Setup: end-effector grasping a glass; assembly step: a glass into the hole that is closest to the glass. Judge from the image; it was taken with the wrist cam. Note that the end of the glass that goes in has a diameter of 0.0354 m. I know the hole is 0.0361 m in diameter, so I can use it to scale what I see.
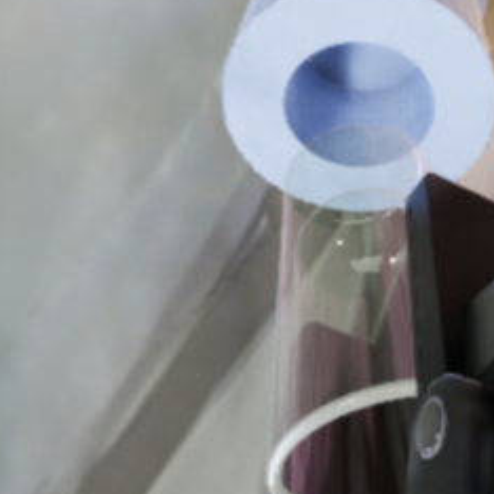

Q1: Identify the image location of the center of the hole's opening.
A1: (359, 107)

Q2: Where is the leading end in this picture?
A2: (355, 173)

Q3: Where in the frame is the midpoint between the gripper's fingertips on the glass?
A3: (402, 277)

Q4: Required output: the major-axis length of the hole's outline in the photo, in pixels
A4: 152 px

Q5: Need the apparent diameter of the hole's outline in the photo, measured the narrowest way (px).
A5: 125 px

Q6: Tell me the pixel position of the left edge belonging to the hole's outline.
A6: (283, 102)

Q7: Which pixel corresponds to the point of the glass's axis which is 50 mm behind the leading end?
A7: (397, 420)

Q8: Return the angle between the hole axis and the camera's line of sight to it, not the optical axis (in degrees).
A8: 36°

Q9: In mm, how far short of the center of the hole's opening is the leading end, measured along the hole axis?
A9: 20.2 mm

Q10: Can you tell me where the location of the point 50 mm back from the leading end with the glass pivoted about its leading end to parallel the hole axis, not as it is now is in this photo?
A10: (341, 405)

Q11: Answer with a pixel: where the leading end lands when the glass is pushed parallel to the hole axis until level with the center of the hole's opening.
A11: (359, 116)

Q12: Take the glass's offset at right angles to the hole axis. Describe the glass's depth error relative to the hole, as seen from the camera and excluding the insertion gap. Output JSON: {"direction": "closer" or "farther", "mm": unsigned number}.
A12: {"direction": "farther", "mm": 2.6}

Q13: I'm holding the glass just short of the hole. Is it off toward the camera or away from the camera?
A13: It's off away from the camera.

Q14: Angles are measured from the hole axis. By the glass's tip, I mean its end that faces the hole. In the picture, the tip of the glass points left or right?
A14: left

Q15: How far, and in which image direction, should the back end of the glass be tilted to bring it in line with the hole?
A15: 10° to the left

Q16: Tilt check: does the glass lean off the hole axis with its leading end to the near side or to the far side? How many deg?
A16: Near side, 5°

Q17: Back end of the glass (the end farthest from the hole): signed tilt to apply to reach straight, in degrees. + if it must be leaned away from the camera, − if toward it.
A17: -5°
